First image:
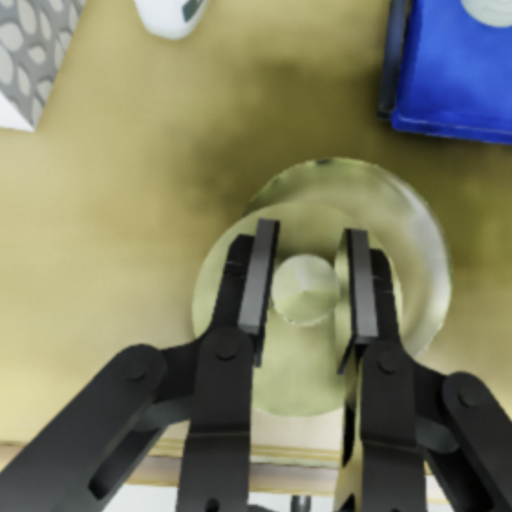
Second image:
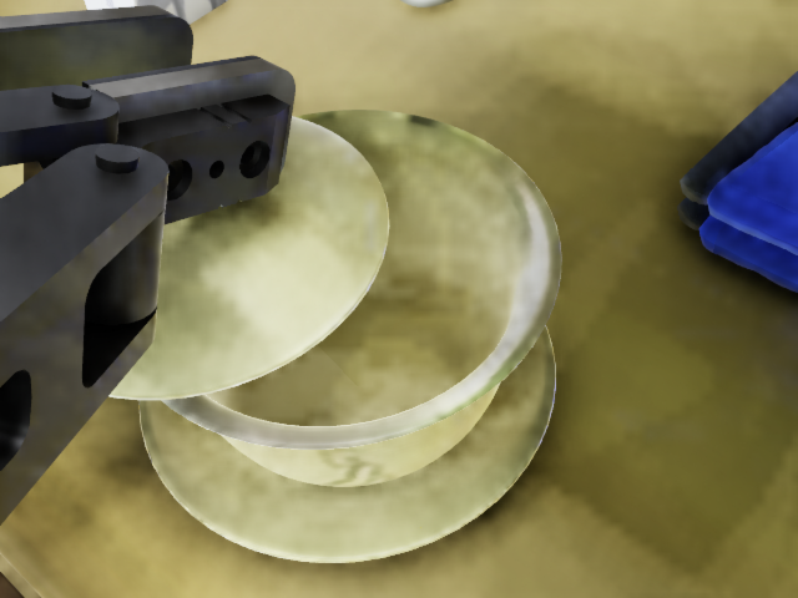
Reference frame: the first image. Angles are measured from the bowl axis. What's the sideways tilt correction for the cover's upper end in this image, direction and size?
Right, 2.4°
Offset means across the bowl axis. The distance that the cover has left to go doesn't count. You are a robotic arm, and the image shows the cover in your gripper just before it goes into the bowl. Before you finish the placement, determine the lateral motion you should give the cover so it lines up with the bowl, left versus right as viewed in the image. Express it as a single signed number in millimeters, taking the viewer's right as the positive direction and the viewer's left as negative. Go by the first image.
+18 mm
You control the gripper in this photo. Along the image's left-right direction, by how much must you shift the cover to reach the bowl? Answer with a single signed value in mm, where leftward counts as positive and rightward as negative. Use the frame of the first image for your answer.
-18 mm
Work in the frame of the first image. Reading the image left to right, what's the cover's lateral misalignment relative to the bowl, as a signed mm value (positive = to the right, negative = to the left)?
-18 mm
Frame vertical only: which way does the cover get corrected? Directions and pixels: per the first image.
Toward the top
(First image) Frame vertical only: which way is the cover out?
Toward the bottom
